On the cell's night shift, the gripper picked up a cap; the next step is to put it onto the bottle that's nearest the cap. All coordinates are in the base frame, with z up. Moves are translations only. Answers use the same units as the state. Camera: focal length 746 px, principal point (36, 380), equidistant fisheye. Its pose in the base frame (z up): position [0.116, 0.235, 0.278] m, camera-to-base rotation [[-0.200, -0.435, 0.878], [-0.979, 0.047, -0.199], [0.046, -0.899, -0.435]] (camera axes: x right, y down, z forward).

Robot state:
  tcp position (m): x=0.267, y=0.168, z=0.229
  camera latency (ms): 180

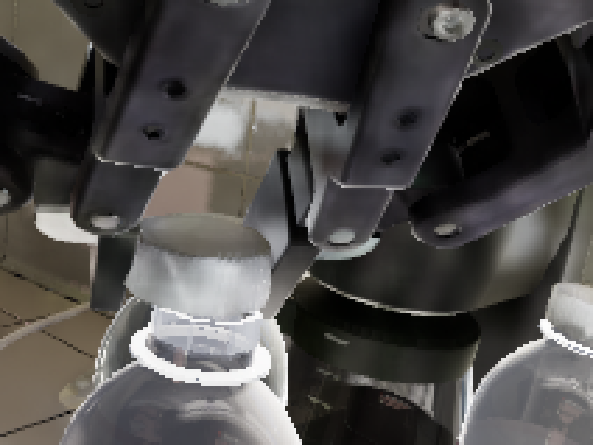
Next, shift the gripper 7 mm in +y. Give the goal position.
x=0.267, y=0.175, z=0.229

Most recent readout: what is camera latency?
180 ms
